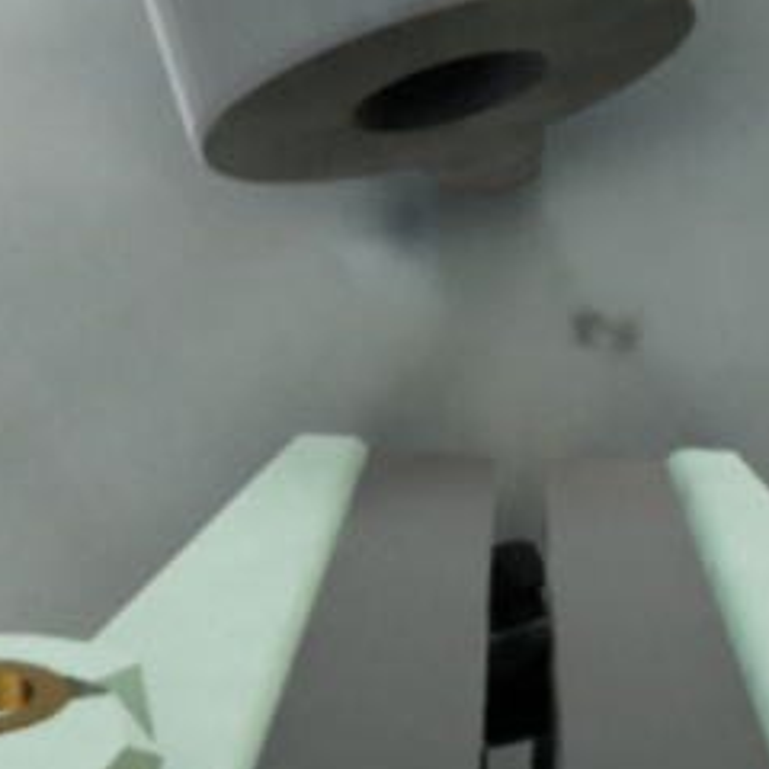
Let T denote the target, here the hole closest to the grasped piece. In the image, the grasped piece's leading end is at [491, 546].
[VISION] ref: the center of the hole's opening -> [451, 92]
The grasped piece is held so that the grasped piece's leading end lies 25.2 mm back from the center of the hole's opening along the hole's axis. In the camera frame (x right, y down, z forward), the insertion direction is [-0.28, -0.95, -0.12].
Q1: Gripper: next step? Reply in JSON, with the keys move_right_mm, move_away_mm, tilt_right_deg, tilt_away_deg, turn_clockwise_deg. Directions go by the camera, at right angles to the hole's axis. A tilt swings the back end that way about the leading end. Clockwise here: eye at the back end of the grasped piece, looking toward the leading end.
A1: {"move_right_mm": 5.4, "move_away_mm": -1.7, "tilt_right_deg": -1, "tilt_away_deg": 2, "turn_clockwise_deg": 0}
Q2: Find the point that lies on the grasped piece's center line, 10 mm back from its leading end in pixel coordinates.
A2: [542, 706]
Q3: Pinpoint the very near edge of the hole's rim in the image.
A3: [445, 61]
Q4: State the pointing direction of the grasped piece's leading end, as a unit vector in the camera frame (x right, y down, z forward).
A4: [-0.30, -0.95, -0.09]
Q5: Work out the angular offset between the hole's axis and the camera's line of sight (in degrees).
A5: 74.9°
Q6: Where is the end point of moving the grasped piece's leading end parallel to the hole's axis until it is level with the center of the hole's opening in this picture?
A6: [363, 127]
